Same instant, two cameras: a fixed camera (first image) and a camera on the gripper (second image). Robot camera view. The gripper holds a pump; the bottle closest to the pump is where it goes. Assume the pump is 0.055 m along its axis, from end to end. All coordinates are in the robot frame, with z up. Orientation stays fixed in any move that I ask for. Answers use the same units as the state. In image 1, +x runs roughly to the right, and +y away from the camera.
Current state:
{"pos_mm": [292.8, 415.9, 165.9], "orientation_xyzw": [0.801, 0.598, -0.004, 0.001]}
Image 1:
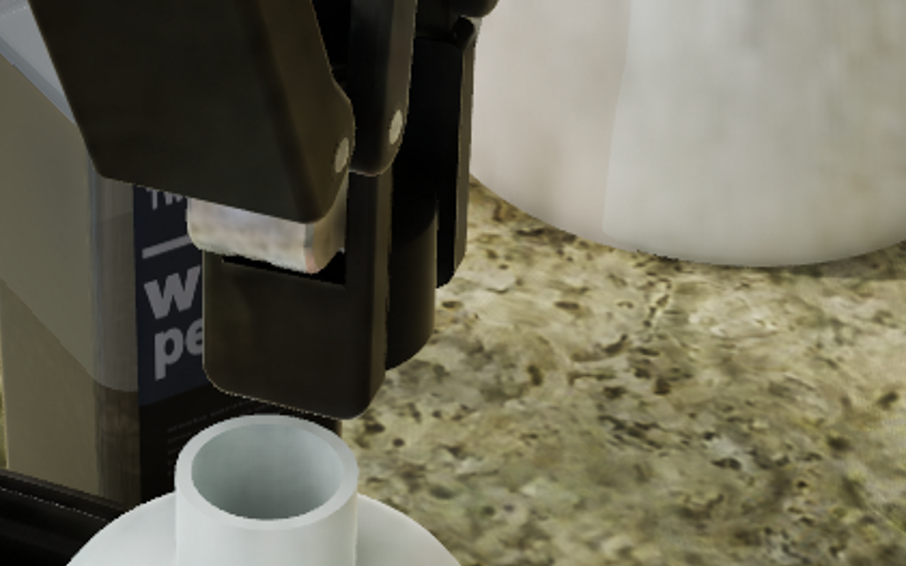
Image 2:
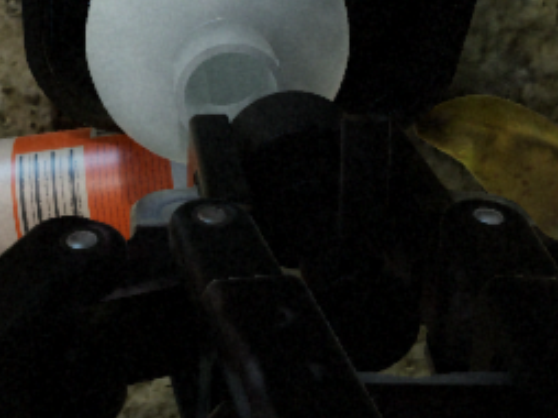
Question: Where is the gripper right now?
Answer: [292.8, 415.9, 165.9]

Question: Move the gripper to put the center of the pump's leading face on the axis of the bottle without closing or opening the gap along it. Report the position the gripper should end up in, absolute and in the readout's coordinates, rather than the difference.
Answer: [285.6, 408.0, 165.9]
